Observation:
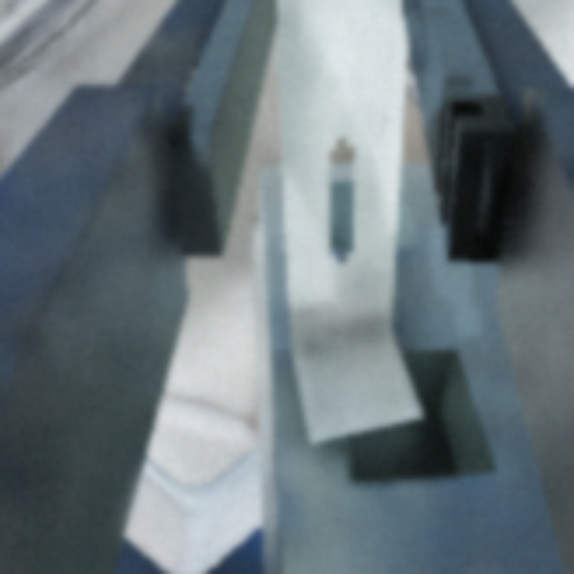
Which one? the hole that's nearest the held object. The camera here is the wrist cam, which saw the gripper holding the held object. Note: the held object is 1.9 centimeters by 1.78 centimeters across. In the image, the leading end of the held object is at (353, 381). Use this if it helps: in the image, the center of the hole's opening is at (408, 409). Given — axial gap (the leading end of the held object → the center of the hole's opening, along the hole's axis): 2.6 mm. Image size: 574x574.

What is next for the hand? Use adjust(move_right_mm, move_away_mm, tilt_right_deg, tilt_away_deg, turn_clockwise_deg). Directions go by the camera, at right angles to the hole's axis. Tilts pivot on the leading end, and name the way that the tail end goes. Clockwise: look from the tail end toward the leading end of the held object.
adjust(10.0, -0.6, 5, 1, 6)

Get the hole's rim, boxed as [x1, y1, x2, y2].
[330, 349, 497, 484]

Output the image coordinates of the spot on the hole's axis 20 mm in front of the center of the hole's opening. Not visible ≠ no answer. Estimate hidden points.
(425, 329)

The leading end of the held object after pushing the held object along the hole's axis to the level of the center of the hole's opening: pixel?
(352, 391)
